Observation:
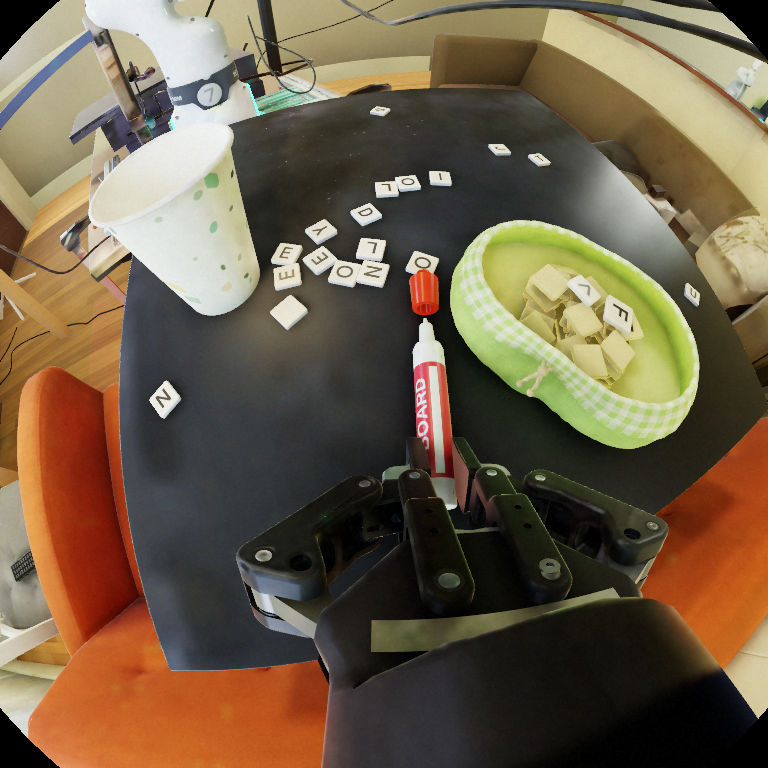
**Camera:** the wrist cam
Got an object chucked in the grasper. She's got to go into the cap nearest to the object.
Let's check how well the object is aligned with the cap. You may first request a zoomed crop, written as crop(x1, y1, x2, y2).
crop(370, 250, 470, 350)
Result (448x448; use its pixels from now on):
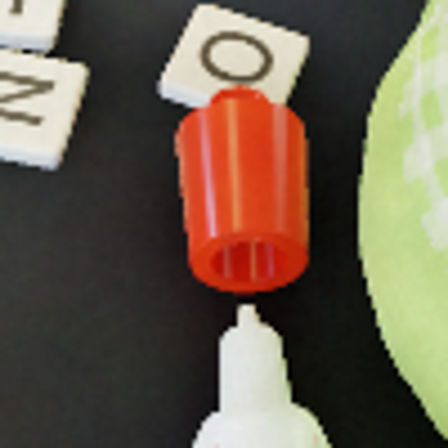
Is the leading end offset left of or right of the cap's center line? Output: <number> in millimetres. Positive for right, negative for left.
-0.7
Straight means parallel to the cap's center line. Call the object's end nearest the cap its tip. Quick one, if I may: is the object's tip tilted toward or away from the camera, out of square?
Away
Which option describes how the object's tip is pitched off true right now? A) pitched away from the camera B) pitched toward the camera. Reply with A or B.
A
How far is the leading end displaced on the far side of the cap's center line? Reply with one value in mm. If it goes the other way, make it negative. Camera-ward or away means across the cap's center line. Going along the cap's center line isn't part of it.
4.5
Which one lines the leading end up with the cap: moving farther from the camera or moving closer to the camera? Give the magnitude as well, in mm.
4.5 mm closer
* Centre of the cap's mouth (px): (249, 262)
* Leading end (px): (247, 307)
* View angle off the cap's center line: 57 deg
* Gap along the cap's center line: 4.6 mm
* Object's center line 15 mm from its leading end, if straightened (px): (252, 402)
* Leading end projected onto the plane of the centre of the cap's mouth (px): (245, 280)
